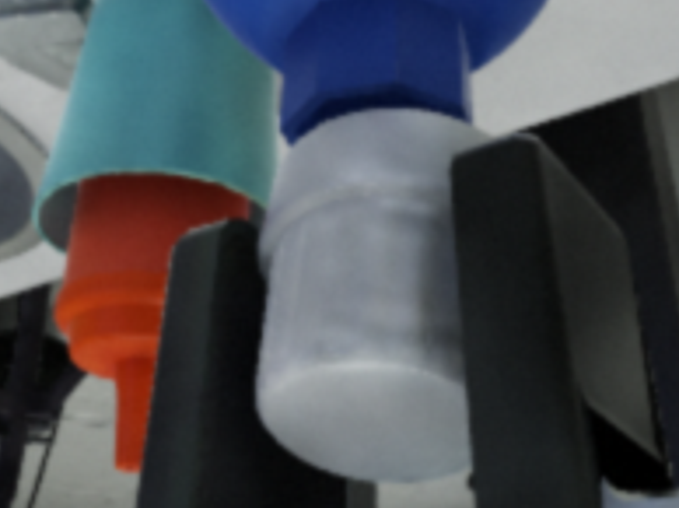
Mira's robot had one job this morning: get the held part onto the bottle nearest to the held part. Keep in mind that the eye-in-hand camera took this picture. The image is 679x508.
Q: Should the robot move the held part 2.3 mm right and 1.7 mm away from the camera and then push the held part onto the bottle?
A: Not yet. That move goes the wrong way. Tilt the held part's rear end 7° right and 16° away from the camera, pivoting on its leading end. Move the held part 2.3 mm left and 1.7 mm away from the camera. Then slide it straight on.
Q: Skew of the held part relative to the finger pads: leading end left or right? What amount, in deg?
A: left, 1°
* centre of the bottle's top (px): (379, 139)
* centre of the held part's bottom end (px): (404, 204)
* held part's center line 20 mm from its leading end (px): (379, 386)
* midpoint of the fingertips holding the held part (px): (396, 235)
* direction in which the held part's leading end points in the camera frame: [0.14, -0.68, 0.72]
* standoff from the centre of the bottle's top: 8.3 mm
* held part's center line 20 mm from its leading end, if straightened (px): (409, 416)
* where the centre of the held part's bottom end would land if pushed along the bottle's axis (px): (402, 129)
